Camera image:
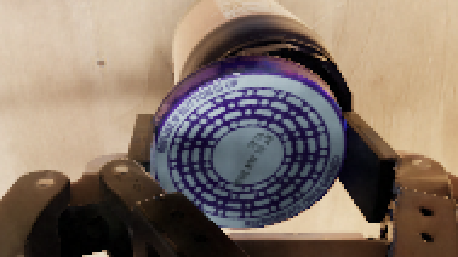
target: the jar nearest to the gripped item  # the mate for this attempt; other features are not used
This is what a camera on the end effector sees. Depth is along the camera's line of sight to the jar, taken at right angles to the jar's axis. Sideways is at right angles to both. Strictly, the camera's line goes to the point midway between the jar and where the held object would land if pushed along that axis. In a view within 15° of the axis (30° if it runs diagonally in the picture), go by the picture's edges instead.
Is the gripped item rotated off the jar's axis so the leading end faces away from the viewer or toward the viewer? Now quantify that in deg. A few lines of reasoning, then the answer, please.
If it were straight, the gripped item would be seen about 29° from end-on
It's seen about 36° from end-on
Its rear end leans 36 - 29 = 7° away from the viewer, so its leading end points toward the viewer
So: 7 degrees toward
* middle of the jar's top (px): (274, 126)
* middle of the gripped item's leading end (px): (244, 143)
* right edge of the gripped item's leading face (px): (338, 106)
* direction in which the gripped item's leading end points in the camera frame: [0.00, -0.52, 0.85]
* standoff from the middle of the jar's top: 11.7 mm
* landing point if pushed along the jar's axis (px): (239, 129)
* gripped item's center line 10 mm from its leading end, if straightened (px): (249, 156)
